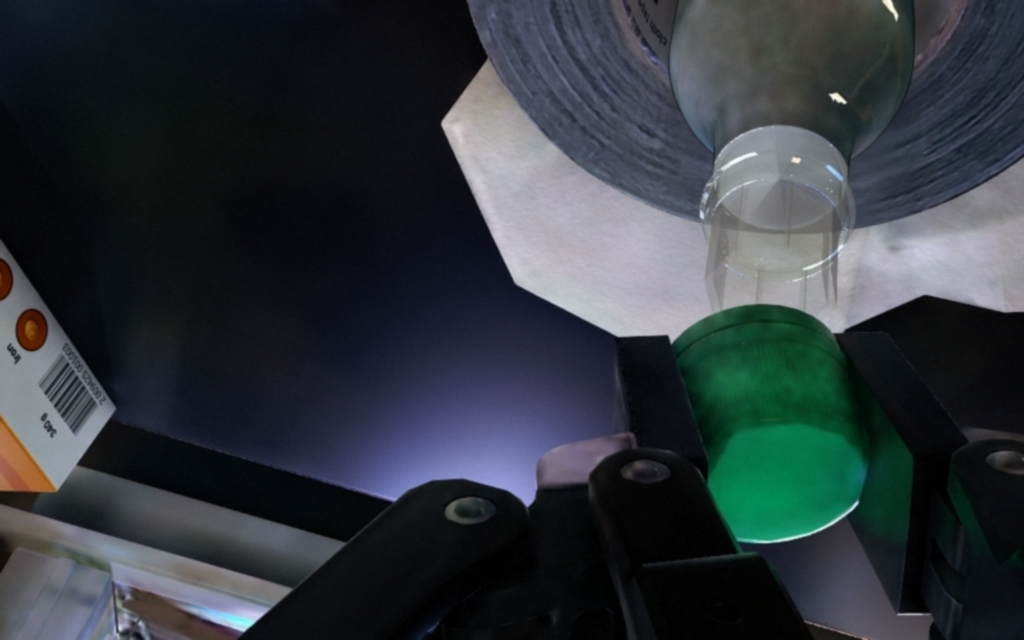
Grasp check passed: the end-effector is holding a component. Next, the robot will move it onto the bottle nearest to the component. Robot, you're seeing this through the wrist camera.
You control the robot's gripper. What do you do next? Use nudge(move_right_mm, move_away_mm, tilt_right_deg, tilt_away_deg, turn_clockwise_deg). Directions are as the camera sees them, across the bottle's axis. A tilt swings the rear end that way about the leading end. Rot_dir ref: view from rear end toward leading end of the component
nudge(2.0, 8.2, -12, 2, 0)
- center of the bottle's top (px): (769, 294)
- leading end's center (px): (749, 371)
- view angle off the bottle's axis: 43°
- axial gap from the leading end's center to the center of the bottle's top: 24.6 mm
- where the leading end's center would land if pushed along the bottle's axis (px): (760, 254)
